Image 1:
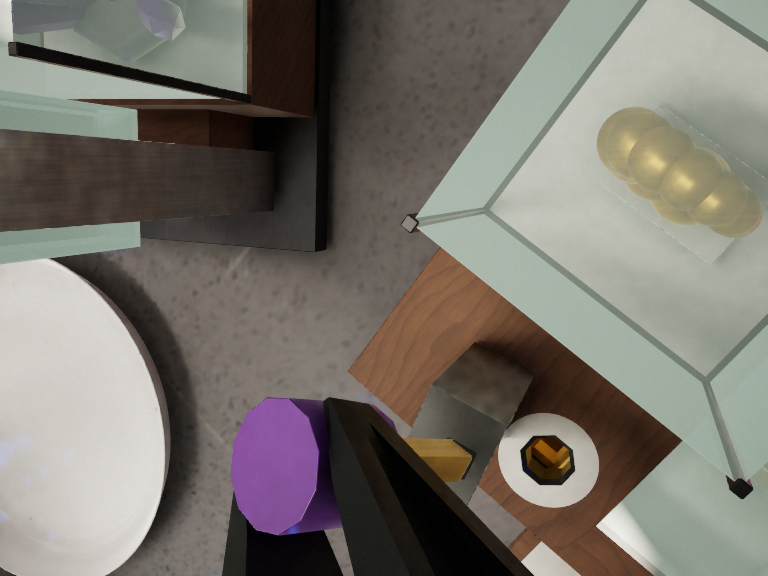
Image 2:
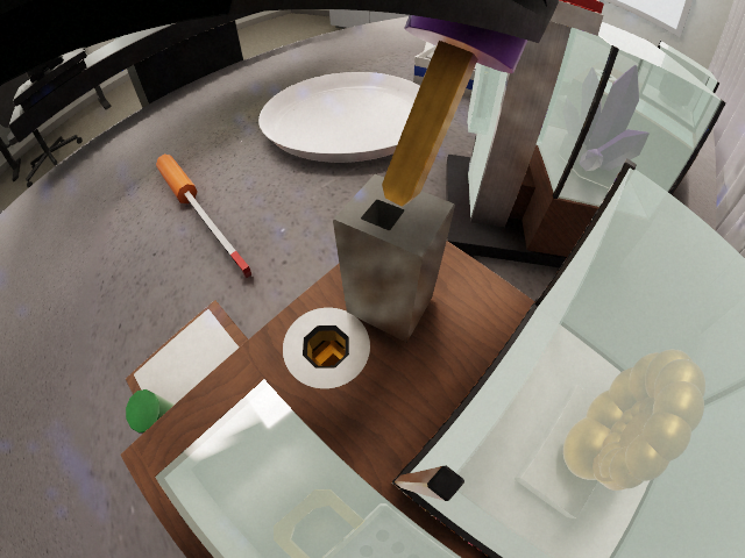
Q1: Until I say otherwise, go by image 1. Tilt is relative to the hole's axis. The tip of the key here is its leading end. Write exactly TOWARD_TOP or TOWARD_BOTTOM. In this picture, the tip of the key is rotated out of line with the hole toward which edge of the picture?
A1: TOWARD_BOTTOM
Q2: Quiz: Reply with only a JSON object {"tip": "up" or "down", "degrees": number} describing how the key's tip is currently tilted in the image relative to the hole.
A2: {"tip": "down", "degrees": 16.9}
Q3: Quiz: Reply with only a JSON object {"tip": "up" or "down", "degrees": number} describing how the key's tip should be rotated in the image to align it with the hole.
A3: {"tip": "up", "degrees": 16.9}
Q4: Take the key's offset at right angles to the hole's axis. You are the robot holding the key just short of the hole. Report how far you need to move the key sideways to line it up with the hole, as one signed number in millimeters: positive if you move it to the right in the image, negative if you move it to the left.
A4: -3.3 mm
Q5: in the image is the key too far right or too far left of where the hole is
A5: too far right
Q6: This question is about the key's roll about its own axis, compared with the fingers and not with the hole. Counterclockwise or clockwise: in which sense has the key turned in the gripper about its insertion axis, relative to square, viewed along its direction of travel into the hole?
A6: Counterclockwise
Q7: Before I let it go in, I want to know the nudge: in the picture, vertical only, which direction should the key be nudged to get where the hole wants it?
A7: Down
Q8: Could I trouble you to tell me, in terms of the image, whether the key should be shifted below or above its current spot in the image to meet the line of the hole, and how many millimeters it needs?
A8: Below, 3.3 mm
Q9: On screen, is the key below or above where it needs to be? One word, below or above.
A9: above
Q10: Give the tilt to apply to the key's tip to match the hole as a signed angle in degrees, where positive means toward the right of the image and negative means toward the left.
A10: -20.9°
